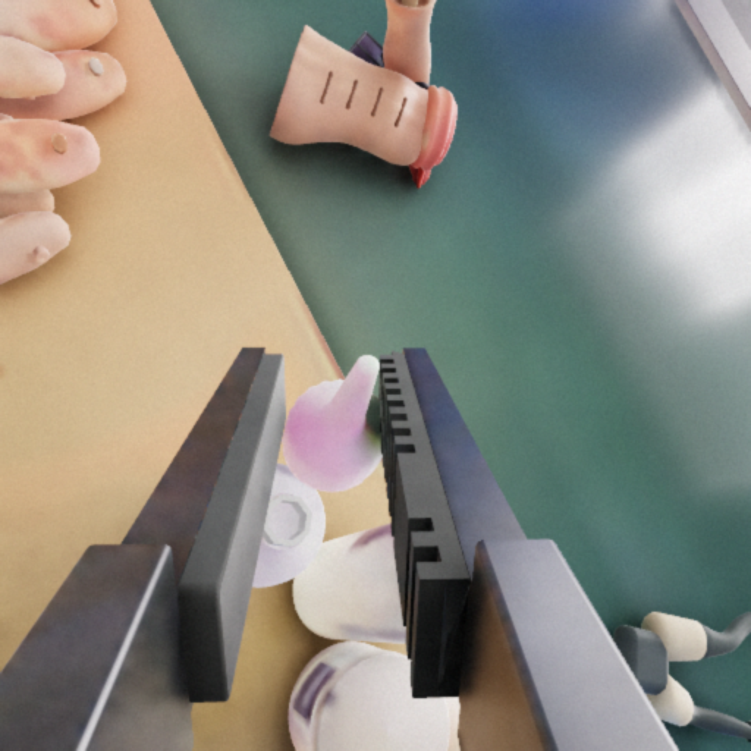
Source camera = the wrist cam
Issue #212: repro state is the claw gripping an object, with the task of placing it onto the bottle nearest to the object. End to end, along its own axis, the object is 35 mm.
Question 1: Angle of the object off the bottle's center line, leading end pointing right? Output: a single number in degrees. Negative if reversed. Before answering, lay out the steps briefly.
Leading end at (330, 444)
30 mm back along its center line: (358, 378)
If it were straight, that would be at (404, 406)
The difference has a component of 44.6 px left
At about 7.38 px/mm, that's 44.6 / 7.38 = 6.0 mm
Its tail end leans asin(6.0 / 30) = 12° that way, so its leading end points right
Answer: +12
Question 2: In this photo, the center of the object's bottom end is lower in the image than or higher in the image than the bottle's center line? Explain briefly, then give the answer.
Leading end at (330, 444), bottle at (287, 519)
Gap along the axis ≈ 52.2 mm
Pushed straight on, it lands at (263, 479)
Its miss has a component of 39.9 px up in the image
Scale that way ≈ 4.15 px/mm
Offset = 39.9 / 4.15 = 9.6 mm
Answer: higher
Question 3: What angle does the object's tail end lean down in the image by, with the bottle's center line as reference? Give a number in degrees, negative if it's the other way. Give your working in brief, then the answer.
Leading end at (330, 444)
30 mm back along its center line: (358, 378)
If it were straight, that would be at (404, 406)
The difference has a component of 24.4 px up in the image
At about 7.7 px/mm, that's 24.4 / 7.7 = 3.2 mm
Its tail end leans asin(3.2 / 30) = 6° that way, so its leading end points down in the image
Answer: -6
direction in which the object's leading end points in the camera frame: [-0.18, 0.38, 0.91]
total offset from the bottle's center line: 11.6 mm
